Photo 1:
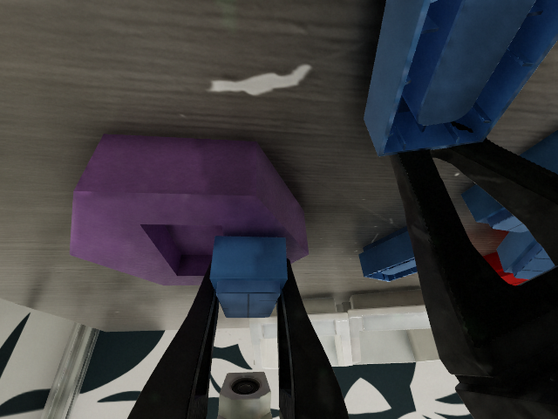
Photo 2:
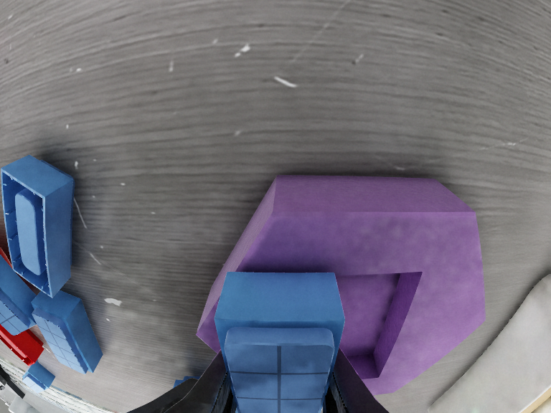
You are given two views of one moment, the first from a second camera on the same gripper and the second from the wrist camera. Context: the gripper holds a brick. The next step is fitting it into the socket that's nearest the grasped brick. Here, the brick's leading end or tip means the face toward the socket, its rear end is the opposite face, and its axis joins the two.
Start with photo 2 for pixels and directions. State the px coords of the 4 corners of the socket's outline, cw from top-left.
[321, 275], [422, 271], [378, 377], [307, 382]
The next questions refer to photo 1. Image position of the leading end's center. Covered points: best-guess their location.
[250, 261]
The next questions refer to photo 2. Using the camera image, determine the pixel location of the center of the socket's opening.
[357, 339]
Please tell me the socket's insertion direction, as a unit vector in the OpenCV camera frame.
[0.04, -0.43, 0.90]
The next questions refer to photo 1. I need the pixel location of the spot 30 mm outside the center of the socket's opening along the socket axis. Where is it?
[186, 315]
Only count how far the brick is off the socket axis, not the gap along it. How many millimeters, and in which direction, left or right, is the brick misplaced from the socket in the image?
30 mm, right
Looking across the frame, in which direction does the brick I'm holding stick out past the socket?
To the right.
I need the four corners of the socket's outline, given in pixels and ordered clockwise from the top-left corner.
[139, 224], [221, 225], [230, 275], [177, 276]
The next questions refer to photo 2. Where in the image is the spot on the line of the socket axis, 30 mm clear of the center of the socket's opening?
[371, 409]
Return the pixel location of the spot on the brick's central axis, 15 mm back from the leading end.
[279, 374]
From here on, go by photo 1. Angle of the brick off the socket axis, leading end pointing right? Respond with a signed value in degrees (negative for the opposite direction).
1
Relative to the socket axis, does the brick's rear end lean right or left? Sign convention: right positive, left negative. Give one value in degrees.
-1
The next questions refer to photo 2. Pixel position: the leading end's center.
[280, 340]
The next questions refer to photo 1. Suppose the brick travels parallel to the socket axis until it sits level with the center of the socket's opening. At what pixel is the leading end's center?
[250, 258]
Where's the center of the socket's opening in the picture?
[195, 255]
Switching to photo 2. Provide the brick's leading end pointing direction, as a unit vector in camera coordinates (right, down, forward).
[0.03, -0.41, 0.91]
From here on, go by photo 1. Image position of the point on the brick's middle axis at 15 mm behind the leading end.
[249, 289]
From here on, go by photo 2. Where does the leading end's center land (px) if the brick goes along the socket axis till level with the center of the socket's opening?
[280, 335]
